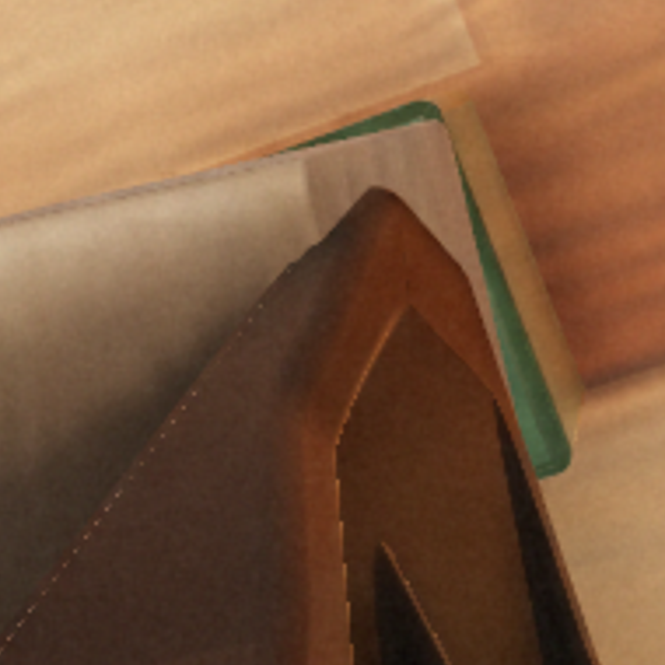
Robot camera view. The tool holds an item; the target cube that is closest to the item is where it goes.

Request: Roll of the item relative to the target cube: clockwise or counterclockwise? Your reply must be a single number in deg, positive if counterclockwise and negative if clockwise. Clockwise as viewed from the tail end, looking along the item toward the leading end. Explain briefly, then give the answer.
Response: Across its leading end, its midline runs from (244, 161) to (341, 578)
Matched to the target cube, that would run from (219, 169) to (367, 573)
So it's rolled about 8° clockwise
Final answer: -8
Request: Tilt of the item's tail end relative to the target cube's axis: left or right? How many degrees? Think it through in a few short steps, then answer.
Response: Leading end at (292, 368)
20 mm back along its center line: (180, 432)
If it were straight, that would be at (233, 427)
The difference has a component of 53.8 px left
At about 16.39 px/mm, that's 53.8 / 16.39 = 3.3 mm
Its tail end leans asin(3.3 / 20) = 9° that way, so its leading end points right
Final answer: left, 9 degrees
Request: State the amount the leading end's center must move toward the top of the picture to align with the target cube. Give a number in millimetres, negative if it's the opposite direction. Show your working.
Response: Leading end at (292, 368), target cube at (325, 343)
Gap along the axis ≈ 13.1 mm
Pushed straight on, it lands at (322, 338)
Its miss has a component of 5.0 px toward the top of the picture
Scale that way ≈ 13.22 px/mm
Offset = 5.0 / 13.22 = 0.4 mm
Final answer: -0.4
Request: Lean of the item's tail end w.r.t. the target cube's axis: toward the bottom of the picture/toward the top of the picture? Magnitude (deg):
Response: down, 2 degrees
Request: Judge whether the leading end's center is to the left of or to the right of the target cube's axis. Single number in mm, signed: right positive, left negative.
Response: -0.2
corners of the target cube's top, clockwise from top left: (87, 221), (431, 92), (579, 473), (223, 586)
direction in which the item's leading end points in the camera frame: [0.42, -0.04, 0.91]
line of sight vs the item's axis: 23 degrees
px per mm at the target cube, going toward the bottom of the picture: 13.2
